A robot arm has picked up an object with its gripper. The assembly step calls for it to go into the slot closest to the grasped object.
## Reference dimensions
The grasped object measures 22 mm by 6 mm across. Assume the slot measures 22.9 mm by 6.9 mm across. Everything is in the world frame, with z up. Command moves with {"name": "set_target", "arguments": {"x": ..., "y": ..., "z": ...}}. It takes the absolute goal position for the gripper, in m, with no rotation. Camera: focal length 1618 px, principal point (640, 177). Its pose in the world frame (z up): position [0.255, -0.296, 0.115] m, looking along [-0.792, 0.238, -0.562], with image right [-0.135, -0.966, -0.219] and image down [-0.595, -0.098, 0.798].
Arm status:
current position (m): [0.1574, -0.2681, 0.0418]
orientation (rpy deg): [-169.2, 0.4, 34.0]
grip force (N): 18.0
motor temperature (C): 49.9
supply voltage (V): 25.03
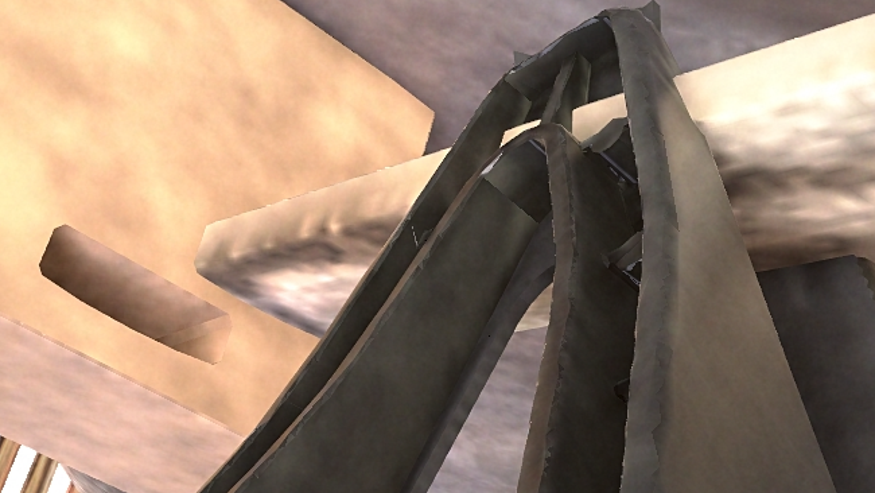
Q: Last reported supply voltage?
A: 25.03 V
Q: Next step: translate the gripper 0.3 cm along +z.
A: {"name": "set_target", "arguments": {"x": 0.1574, "y": -0.2681, "z": 0.0448}}
